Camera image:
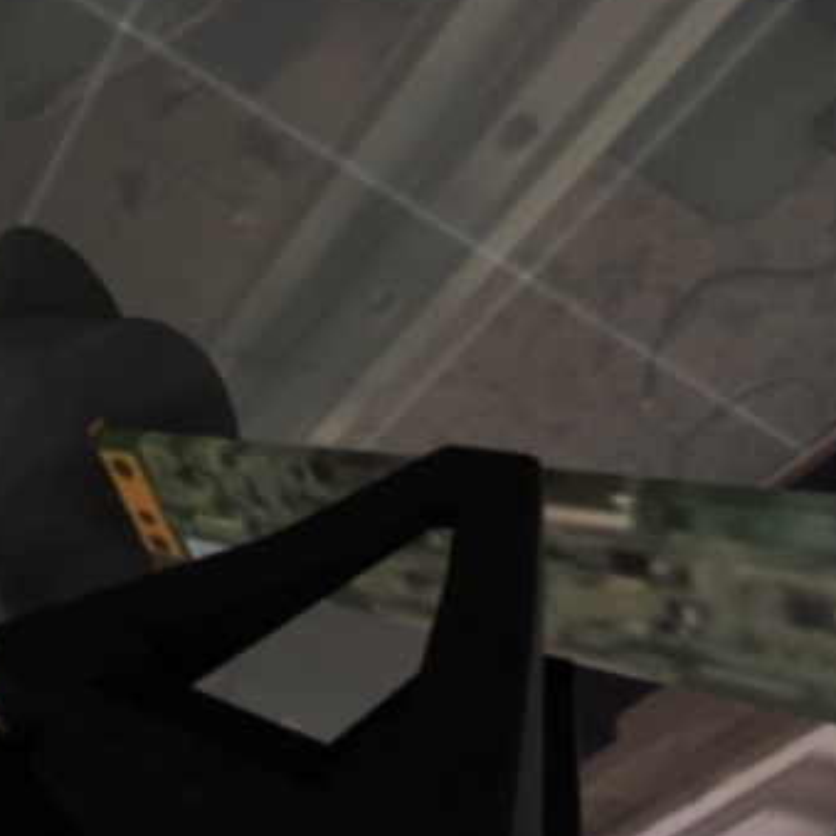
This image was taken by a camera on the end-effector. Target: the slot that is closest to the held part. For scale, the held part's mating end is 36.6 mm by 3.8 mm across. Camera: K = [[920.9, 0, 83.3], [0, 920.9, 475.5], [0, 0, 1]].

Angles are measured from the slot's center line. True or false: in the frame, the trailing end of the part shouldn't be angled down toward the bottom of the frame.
False
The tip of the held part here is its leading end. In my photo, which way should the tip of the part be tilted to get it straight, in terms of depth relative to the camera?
Away from the camera
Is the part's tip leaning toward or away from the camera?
It's leaning toward the camera.
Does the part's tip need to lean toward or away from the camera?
It needs to lean away from the camera.
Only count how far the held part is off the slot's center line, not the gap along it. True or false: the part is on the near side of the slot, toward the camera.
True
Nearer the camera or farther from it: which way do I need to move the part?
Farther from it.
